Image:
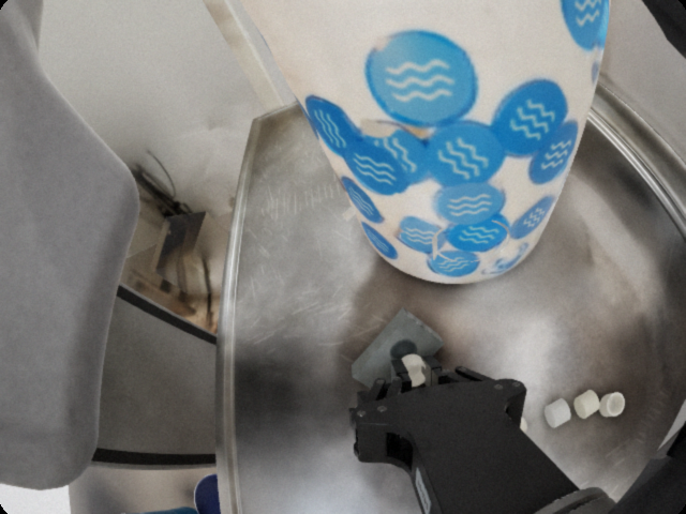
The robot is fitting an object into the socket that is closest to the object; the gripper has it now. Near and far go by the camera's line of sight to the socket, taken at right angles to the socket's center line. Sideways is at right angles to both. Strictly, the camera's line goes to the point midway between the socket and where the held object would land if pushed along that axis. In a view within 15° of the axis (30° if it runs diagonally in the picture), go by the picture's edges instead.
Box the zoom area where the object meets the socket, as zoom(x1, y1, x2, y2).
zoom(330, 300, 440, 410)
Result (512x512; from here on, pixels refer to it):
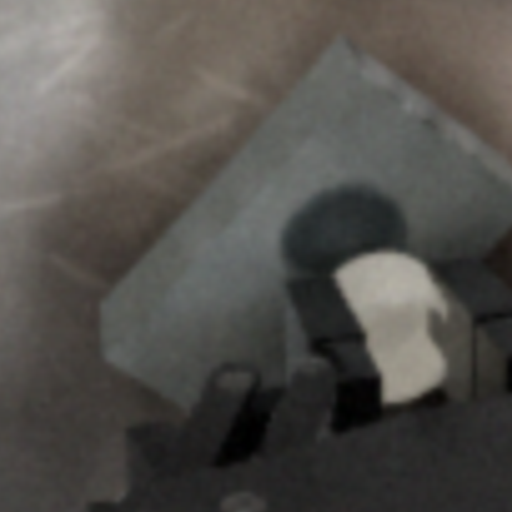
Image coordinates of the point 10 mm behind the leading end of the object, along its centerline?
(391, 335)
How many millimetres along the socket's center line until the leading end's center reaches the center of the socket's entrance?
0.6 mm
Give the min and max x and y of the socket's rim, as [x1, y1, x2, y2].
[280, 185, 408, 299]
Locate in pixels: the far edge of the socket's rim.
(364, 294)
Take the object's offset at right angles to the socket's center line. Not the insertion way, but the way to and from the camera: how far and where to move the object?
11.6 mm closer to the camera
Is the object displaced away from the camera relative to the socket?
Yes
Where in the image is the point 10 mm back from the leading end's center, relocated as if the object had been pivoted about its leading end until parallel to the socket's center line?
(387, 336)
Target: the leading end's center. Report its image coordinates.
(375, 303)
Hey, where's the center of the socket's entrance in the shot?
(344, 243)
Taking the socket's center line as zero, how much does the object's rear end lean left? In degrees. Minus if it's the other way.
-3
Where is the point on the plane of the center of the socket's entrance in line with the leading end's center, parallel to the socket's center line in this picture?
(374, 301)
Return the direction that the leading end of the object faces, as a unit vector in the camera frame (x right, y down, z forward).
[-0.03, -0.13, 0.99]
